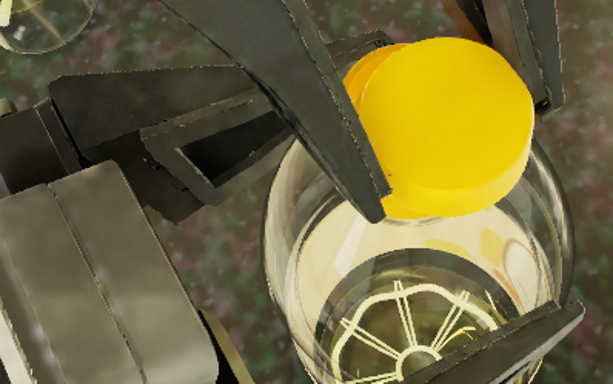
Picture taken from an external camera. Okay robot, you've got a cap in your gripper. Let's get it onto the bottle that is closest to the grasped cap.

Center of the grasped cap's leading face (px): [444, 139]
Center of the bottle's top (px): [405, 102]
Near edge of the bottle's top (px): [405, 167]
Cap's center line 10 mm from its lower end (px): [444, 117]
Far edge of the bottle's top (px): [404, 41]
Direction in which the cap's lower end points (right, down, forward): [0.20, 0.39, 0.90]
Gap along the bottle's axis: 2.1 mm
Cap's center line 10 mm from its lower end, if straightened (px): [445, 117]
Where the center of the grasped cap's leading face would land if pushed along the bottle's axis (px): [444, 143]
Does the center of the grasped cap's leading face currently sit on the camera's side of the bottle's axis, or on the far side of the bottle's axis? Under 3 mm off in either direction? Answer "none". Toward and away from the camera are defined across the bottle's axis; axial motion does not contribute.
Camera's side
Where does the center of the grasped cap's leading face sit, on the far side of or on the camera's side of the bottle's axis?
Camera's side
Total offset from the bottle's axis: 10.7 mm
